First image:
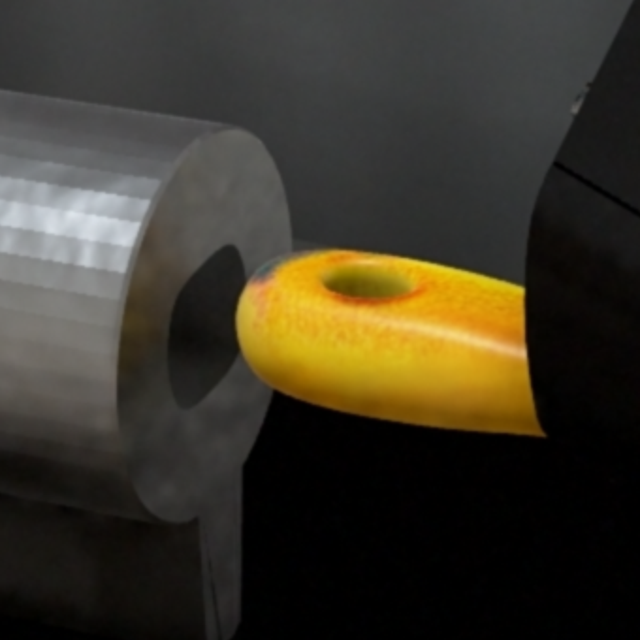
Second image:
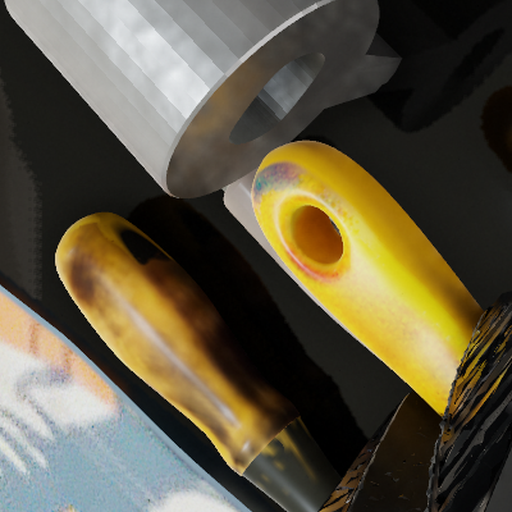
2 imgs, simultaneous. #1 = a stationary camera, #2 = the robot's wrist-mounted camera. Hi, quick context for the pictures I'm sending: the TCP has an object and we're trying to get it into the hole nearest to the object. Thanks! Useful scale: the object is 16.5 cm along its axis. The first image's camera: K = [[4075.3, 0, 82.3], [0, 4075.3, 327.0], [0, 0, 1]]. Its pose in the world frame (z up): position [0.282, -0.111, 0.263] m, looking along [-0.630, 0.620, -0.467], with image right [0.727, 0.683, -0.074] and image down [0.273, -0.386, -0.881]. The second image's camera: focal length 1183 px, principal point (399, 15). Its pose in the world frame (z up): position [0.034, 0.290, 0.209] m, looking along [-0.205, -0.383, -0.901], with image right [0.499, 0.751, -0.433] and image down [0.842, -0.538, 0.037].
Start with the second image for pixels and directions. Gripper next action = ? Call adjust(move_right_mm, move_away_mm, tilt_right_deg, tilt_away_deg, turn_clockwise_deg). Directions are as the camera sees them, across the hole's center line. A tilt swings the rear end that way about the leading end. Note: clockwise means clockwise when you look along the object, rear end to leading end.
adjust(7.2, 3.0, 0, -1, 0)
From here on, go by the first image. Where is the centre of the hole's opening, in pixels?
(208, 326)
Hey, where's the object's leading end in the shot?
(239, 309)
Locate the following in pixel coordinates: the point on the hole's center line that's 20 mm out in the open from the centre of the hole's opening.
(365, 354)
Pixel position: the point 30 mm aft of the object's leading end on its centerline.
(483, 355)
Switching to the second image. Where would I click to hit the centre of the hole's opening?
(277, 98)
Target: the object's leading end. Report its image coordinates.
(268, 153)
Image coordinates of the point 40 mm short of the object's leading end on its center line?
(439, 341)
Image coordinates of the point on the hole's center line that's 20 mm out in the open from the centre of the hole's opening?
(358, 184)
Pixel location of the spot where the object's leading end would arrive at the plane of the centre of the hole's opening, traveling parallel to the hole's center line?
(241, 124)
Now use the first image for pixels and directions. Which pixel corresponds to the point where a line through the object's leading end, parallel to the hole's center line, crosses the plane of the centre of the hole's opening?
(186, 299)
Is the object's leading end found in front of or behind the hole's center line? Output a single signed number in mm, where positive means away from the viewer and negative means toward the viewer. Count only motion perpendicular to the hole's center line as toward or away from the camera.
-7.3
